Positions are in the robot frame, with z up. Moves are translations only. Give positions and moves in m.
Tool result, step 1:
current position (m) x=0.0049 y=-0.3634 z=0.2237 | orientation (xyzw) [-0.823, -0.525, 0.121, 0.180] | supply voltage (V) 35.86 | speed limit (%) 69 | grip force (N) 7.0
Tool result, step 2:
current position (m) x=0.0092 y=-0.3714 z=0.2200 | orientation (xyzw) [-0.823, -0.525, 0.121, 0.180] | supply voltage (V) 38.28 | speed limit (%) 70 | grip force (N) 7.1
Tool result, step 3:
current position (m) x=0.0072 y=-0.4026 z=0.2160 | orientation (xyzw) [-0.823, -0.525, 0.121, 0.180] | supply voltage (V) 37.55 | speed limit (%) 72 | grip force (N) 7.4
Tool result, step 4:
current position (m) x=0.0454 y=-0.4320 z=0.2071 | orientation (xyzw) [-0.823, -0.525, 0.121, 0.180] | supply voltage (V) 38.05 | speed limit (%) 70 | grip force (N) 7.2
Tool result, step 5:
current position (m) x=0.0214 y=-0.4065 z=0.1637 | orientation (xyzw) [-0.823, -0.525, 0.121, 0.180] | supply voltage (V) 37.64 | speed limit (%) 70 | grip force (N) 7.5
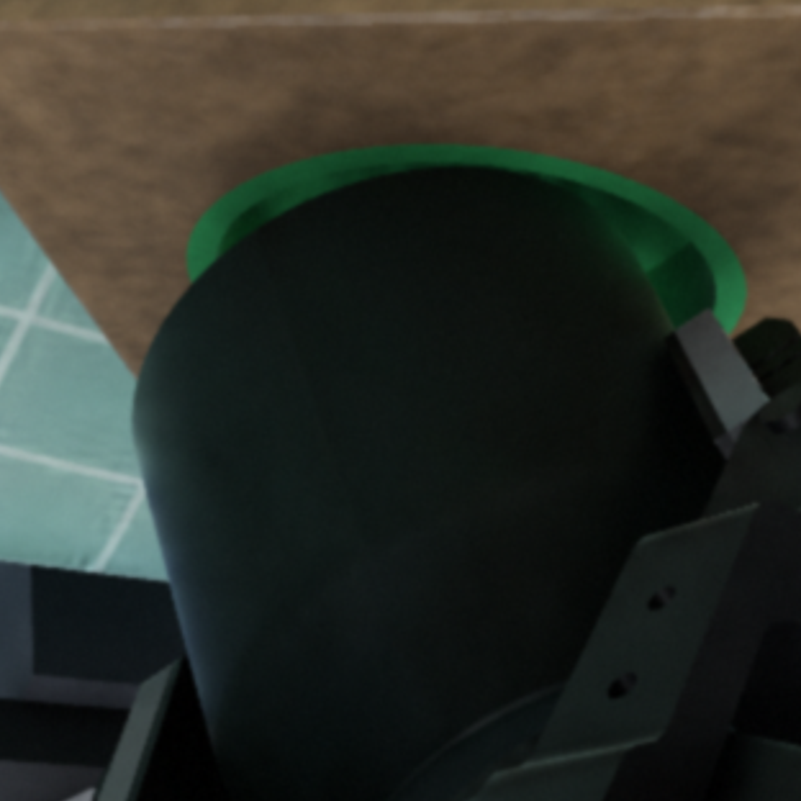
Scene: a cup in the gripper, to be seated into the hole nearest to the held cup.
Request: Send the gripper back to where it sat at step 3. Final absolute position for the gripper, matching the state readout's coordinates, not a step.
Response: x=0.0072 y=-0.4026 z=0.2160
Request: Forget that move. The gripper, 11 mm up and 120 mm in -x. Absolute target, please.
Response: x=-0.0986 y=-0.4065 z=0.1747
